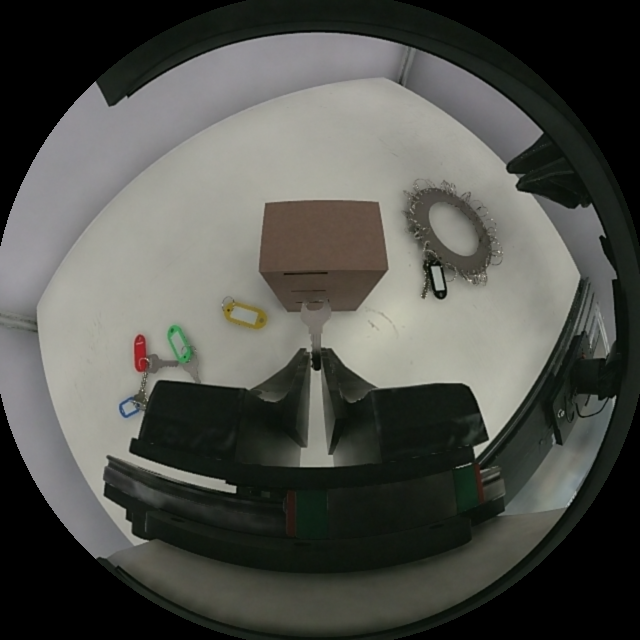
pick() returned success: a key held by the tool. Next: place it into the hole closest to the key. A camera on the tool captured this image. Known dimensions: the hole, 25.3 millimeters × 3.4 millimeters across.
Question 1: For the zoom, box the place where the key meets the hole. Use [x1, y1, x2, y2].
[270, 270, 390, 390]
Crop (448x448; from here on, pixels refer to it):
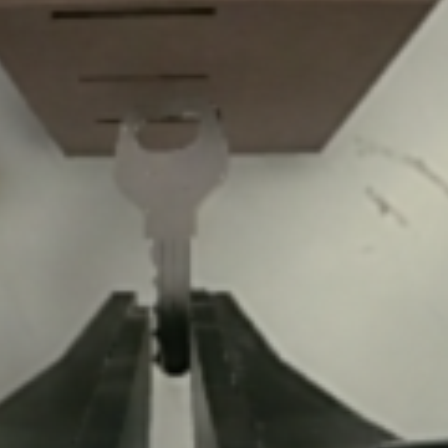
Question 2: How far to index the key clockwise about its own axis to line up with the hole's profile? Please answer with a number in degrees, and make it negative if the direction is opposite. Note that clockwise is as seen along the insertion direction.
27
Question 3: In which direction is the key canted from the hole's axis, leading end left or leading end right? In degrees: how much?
0 deg
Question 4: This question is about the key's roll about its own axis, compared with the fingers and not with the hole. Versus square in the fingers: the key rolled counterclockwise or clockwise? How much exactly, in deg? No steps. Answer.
counterclockwise, 27 deg
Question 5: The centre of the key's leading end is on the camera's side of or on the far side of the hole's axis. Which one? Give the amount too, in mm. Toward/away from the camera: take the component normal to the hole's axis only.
Can't tell exactly from this view: probably between 7 mm to the camera's side and 4 mm to the far side. I'd look again from closer, or from another side.
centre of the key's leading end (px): (168, 102)
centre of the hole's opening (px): (142, 78)
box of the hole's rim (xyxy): [75, 74, 209, 82]
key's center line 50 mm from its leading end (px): (172, 371)
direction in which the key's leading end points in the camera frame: [-0.01, -0.99, 0.15]
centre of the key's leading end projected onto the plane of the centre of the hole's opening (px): (168, 76)
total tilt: 1 deg
